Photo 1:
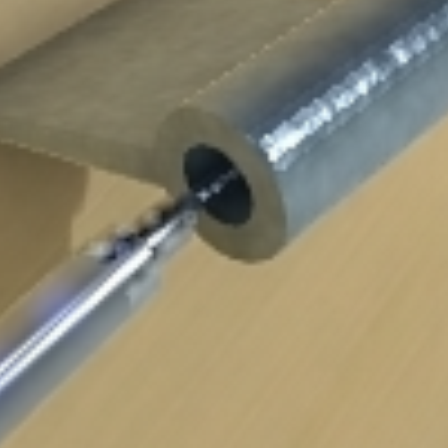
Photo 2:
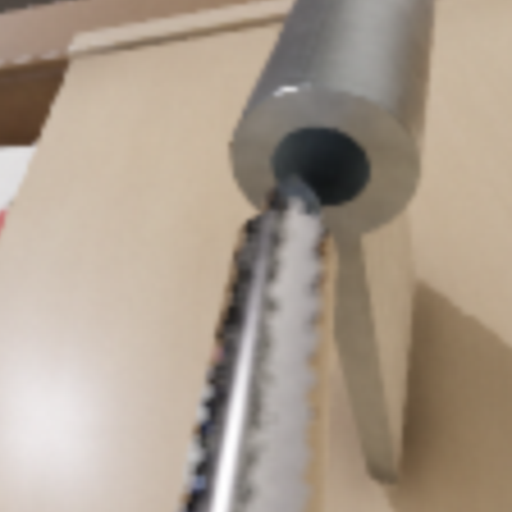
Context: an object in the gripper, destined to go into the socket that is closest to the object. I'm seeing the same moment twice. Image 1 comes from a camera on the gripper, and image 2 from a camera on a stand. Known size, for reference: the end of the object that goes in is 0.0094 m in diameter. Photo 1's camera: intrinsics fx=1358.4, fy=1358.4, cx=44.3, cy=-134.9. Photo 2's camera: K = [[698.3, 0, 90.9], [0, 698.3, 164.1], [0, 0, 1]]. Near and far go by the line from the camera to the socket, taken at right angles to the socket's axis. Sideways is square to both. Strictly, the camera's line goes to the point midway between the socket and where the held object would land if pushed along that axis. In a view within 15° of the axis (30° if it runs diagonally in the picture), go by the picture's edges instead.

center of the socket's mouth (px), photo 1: [217, 185]
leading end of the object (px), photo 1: [198, 196]
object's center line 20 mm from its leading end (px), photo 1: [83, 302]
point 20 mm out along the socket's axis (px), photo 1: [101, 271]
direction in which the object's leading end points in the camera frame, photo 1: [0.69, -0.44, 0.57]
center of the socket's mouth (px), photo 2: [319, 167]
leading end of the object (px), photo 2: [294, 179]
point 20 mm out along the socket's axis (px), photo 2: [286, 287]
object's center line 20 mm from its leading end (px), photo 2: [276, 308]
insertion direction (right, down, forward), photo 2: [0.39, -0.56, 0.73]
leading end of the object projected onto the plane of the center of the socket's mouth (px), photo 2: [302, 155]
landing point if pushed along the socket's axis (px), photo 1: [225, 176]

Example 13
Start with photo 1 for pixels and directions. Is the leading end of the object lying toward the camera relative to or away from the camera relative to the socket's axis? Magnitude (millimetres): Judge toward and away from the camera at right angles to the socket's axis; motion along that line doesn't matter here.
2 mm toward

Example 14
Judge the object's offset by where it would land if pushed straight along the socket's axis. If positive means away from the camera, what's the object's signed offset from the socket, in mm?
-2 mm

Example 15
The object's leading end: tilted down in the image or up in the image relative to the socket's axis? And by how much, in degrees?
5.1 deg up

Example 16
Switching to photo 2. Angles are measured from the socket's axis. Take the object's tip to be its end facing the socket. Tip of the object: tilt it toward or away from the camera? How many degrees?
Toward, 2.6°

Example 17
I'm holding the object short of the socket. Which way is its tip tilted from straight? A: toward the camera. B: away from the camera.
B
